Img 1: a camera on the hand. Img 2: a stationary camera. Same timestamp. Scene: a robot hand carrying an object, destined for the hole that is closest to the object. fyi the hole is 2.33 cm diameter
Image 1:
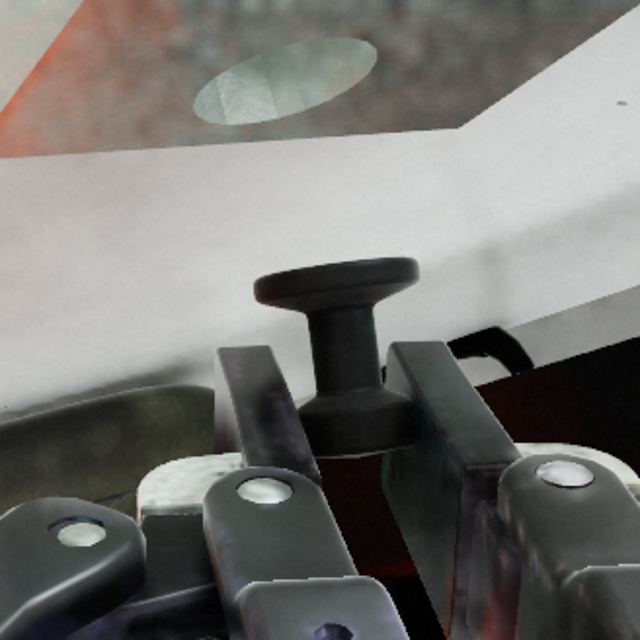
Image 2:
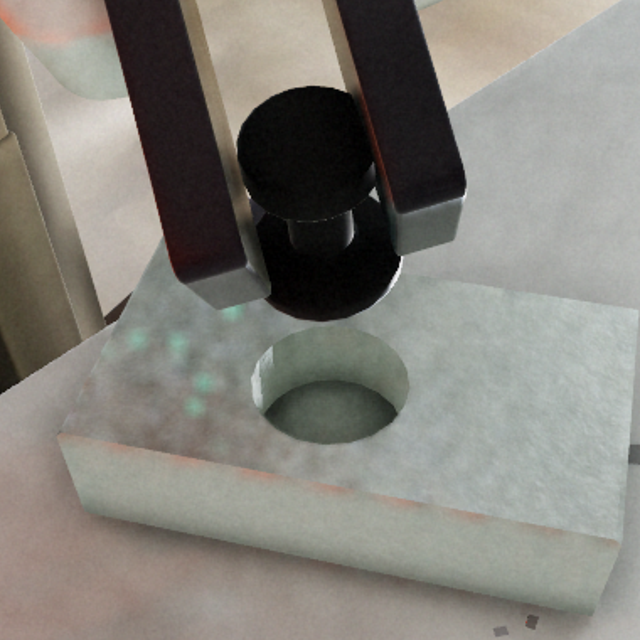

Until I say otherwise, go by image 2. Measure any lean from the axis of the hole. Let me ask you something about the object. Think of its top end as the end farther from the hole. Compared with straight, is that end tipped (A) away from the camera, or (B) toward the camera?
B
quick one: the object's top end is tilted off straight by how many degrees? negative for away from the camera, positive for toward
+11°
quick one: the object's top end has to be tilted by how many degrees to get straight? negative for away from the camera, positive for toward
-11°
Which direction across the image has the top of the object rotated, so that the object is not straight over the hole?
Left
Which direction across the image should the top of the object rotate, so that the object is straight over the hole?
Right
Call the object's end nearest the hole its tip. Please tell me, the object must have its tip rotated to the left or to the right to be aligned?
To the left.
